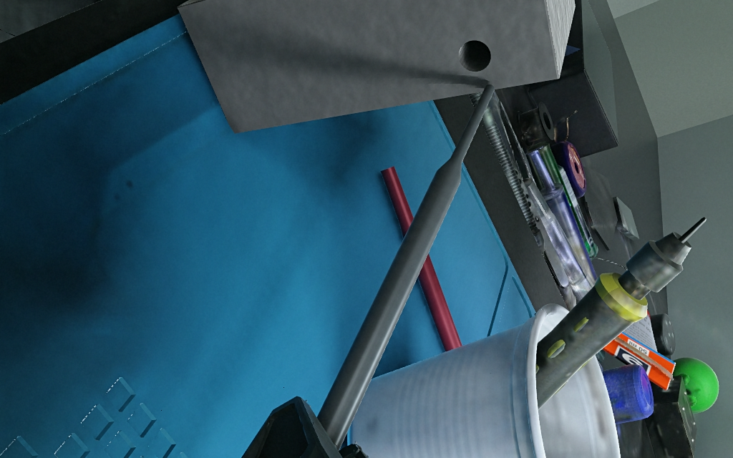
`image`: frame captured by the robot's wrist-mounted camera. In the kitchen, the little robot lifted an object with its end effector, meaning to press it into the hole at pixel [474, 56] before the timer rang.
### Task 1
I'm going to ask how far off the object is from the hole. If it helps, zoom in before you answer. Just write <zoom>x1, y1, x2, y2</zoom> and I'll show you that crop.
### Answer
<zoom>410, 10, 570, 170</zoom>
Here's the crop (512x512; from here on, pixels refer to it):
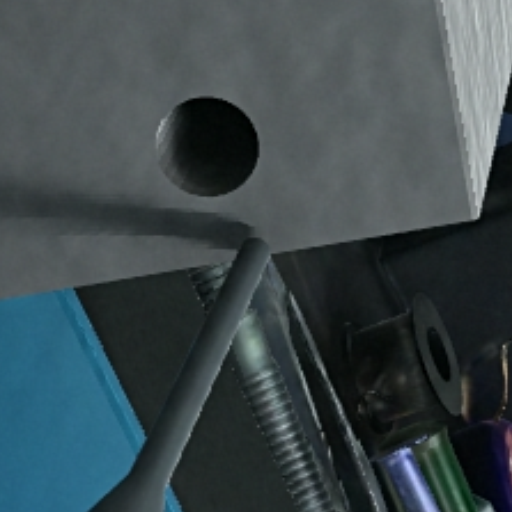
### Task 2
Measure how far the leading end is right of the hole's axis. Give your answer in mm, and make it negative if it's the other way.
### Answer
6.8
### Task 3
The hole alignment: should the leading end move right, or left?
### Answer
left
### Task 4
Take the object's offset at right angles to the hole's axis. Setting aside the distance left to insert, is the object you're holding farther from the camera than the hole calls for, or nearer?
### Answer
Farther
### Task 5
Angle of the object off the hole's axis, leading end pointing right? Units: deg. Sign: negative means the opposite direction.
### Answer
1.1
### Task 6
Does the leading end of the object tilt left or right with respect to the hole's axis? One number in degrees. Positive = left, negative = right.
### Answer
-1.1
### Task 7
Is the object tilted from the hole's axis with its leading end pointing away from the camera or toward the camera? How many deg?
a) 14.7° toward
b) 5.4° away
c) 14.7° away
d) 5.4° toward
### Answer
a
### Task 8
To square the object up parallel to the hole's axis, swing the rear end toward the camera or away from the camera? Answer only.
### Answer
toward
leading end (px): (256, 250)
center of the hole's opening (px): (207, 147)
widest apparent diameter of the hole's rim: 104 px
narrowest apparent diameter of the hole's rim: 99 px
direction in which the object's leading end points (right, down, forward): [0.39, -0.72, 0.58]
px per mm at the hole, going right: 13.0
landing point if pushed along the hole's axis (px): (259, 241)
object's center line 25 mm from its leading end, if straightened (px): (195, 394)
